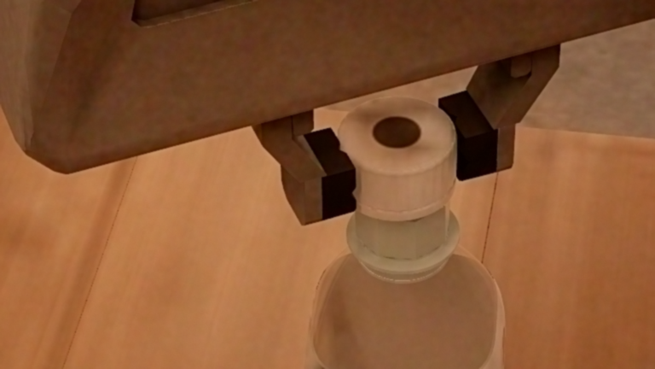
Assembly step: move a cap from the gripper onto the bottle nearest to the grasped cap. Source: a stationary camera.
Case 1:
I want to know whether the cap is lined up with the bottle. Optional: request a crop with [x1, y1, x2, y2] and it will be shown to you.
[320, 90, 510, 280]
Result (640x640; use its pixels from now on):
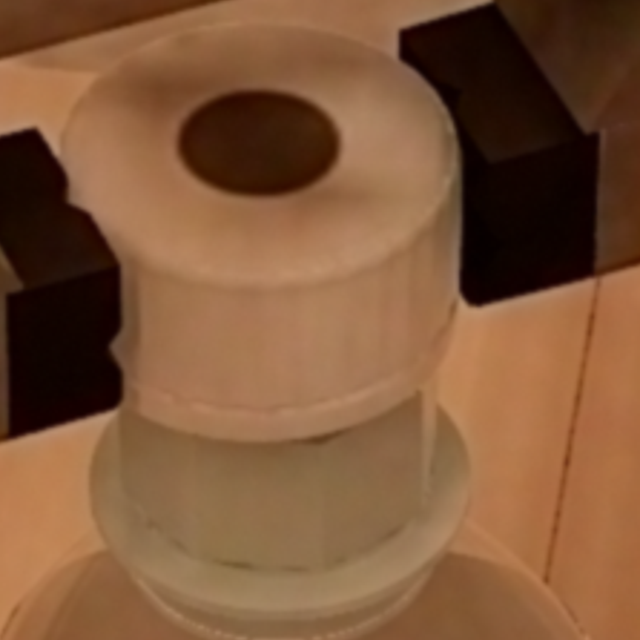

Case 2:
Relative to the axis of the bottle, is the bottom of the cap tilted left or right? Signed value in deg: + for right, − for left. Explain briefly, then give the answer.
Bottom at [259, 310]
10 mm back along its center line: [259, 215]
If it were straight, that would be at [257, 216]
The difference has a component of 2.0 px right
At about 12.77 px/mm, that's 2.0 / 12.77 = 0.2 mm
Its top leans asin(0.2 / 10) = 1° that way, so its bottom points left
=> -1

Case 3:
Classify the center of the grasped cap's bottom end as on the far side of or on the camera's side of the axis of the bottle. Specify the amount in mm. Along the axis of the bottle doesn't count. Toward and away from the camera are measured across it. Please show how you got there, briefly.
Bottom at [259, 310], bottle at [276, 333]
Gap along the axis ≈ 3.3 mm
Pushed straight on, it lands at [259, 340]
Its miss has a component of 6.3 px towards the camera
Scale that way ≈ 8.52 px/mm
Offset = 6.3 / 8.52 = 0.7 mm
=> 0.7 mm to the camera's side
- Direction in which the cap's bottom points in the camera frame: [0.02, 0.74, 0.67]
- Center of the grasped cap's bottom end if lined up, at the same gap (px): [276, 303]
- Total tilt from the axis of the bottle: 1°
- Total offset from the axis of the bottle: 1.5 mm
